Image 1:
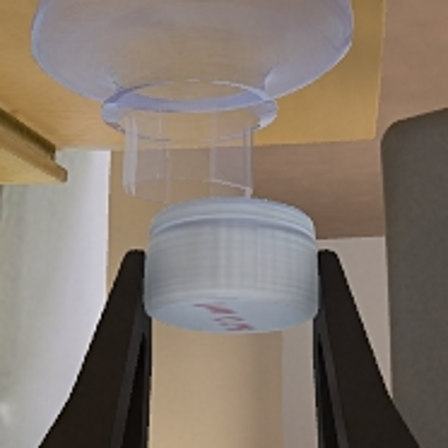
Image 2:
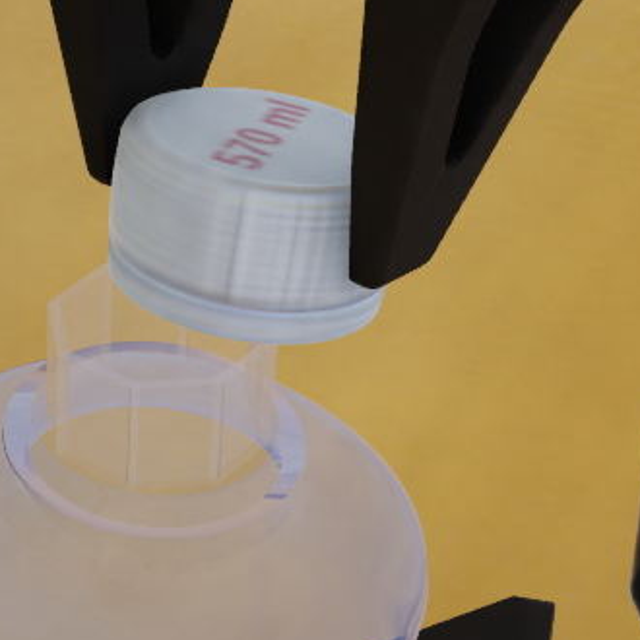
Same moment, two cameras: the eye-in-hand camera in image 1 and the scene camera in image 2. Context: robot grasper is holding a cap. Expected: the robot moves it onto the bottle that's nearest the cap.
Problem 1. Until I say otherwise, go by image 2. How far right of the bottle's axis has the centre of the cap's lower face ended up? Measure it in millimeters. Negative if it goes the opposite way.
+9.3

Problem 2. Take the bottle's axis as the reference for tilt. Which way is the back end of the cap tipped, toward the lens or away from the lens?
Away from the lens

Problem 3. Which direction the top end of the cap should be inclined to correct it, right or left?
It should be inclined to the left.

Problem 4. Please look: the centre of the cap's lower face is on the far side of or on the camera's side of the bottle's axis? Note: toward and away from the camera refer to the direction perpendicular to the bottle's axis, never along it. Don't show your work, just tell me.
camera's side
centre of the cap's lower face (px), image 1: (232, 227)
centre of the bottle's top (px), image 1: (188, 193)
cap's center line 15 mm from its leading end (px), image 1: (231, 300)
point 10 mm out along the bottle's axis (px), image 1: (187, 241)
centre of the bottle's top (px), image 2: (161, 321)
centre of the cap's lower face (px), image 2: (244, 283)
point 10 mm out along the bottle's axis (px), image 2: (164, 250)
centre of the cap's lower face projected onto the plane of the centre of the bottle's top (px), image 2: (240, 335)
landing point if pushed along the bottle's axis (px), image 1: (232, 190)
